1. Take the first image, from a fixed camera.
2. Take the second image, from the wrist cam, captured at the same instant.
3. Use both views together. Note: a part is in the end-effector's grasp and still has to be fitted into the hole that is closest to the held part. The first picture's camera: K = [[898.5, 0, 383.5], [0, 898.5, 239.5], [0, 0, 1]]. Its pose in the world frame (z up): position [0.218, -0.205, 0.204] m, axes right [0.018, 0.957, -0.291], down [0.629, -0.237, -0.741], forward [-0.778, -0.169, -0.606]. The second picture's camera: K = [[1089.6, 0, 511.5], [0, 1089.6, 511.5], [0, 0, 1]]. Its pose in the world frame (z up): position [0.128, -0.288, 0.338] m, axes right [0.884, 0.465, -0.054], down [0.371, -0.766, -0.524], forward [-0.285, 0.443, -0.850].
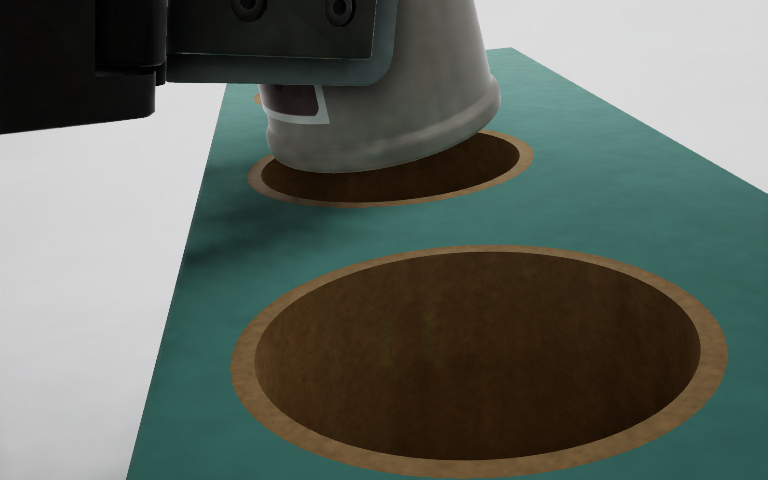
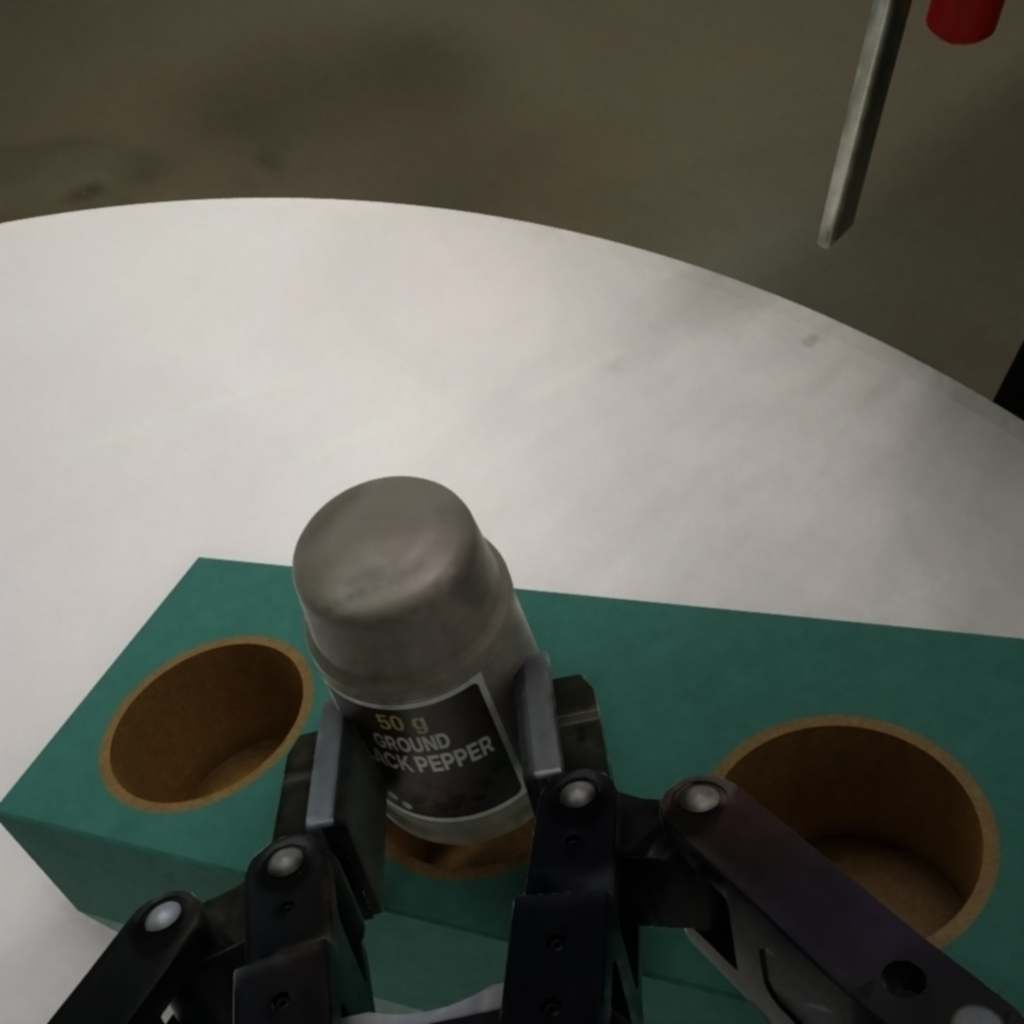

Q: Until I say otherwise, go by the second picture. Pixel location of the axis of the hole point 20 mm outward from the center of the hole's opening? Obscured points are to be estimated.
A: (456, 705)

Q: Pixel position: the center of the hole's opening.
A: (480, 766)

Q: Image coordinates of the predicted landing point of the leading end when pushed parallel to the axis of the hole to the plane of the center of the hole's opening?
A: (478, 767)

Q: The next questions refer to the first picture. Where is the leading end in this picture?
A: (384, 124)

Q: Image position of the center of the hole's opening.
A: (389, 160)

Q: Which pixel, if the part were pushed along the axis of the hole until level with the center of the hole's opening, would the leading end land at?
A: (387, 160)

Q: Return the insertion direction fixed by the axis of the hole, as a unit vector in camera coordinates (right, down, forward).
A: [0.08, 0.93, 0.35]

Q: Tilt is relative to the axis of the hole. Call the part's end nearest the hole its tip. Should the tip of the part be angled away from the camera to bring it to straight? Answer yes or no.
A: no

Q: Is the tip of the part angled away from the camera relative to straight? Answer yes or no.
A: yes

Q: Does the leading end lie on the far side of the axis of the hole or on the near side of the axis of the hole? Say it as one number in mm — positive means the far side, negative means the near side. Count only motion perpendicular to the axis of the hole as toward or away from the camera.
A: 0

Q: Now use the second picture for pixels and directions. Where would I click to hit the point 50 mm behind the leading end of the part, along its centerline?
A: (410, 605)

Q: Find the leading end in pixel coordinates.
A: (470, 746)

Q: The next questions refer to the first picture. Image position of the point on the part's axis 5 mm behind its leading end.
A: (379, 99)

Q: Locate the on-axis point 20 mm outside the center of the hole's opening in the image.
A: (381, 55)

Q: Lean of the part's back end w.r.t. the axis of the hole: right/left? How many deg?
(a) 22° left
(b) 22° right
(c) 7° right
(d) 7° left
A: d

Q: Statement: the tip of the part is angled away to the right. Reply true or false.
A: true

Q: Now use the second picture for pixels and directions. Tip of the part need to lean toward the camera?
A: Yes

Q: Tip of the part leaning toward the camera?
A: No
